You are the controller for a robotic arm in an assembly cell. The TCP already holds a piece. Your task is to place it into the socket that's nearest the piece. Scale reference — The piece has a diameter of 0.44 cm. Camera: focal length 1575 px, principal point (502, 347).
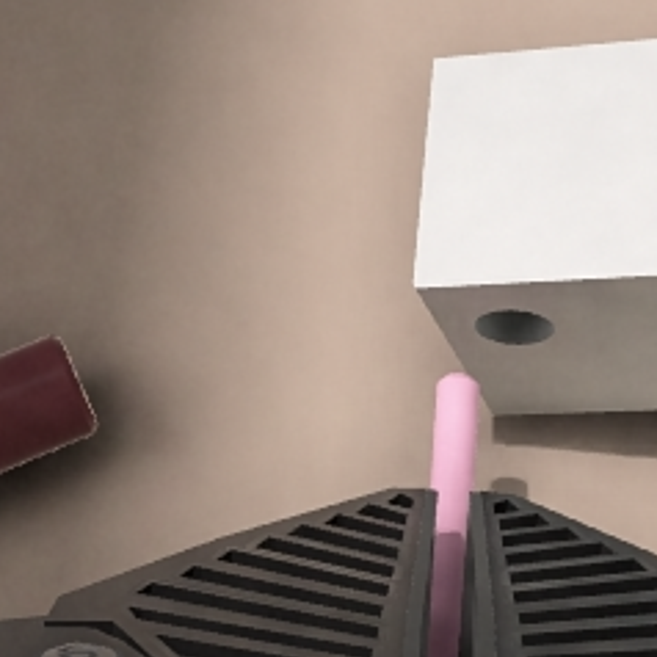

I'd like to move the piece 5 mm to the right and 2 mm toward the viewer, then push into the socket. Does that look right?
Yes. It's already straight, so go ahead.

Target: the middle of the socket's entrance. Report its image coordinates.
(514, 327)

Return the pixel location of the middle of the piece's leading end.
(458, 378)

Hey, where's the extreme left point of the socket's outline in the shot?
(474, 325)

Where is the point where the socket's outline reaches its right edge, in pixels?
(554, 330)

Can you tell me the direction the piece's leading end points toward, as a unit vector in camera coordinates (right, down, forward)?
[0.04, -0.91, 0.42]

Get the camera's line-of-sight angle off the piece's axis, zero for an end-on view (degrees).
66

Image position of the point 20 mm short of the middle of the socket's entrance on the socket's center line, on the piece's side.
(503, 510)

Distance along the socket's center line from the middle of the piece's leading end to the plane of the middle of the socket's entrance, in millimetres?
5 mm

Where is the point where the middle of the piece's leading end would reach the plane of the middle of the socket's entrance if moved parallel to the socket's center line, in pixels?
(462, 333)
